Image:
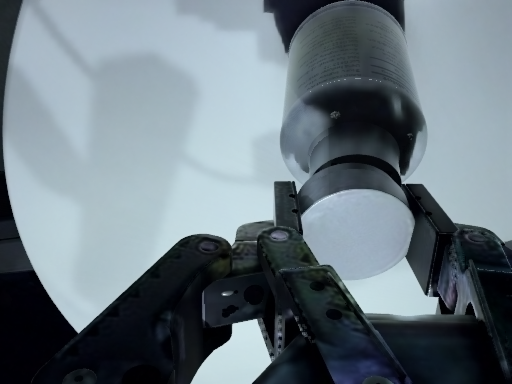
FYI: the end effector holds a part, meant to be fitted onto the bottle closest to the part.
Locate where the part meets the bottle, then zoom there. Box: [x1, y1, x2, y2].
[260, 110, 480, 330]
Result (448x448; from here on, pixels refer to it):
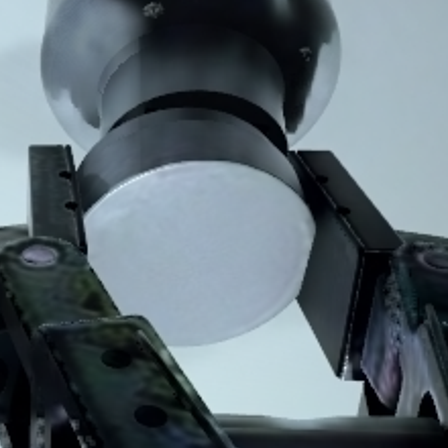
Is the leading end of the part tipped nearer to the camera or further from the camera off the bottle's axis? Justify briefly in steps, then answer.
If it were straight, the part would be seen about 47° from end-on
It's seen about 39° from end-on
Its tail end leans 47 - 39 = 8° nearer to the camera, so its leading end points further from the camera
So: further
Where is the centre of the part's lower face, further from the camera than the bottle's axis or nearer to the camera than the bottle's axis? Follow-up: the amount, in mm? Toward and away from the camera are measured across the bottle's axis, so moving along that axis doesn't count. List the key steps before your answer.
Leading end at (176, 197), bottle at (192, 160)
Gap along the axis ≈ 6.0 mm
Pushed straight on, it lands at (175, 172)
Its miss has a component of 10.8 px further from the camera
Scale that way ≈ 4.03 px/mm
Offset = 10.8 / 4.03 = 2.7 mm
So: further, 2.7 mm
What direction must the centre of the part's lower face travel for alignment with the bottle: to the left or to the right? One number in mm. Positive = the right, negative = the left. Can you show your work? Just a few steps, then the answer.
Leading end at (176, 197), bottle at (192, 160)
Gap along the axis ≈ 6.0 mm
Pushed straight on, it lands at (175, 172)
Its miss has a component of 17.7 px to the left
Scale that way ≈ 5.84 px/mm
Offset = 17.7 / 5.84 = 3.0 mm
So: 3.0
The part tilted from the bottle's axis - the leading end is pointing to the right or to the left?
left
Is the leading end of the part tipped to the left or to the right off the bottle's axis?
left
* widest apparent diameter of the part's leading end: 216 px
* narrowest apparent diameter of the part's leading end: 166 px
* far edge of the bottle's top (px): (195, 222)
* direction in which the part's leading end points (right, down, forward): [0.01, -0.59, 0.81]
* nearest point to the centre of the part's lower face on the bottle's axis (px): (194, 185)
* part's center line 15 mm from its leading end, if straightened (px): (179, 265)
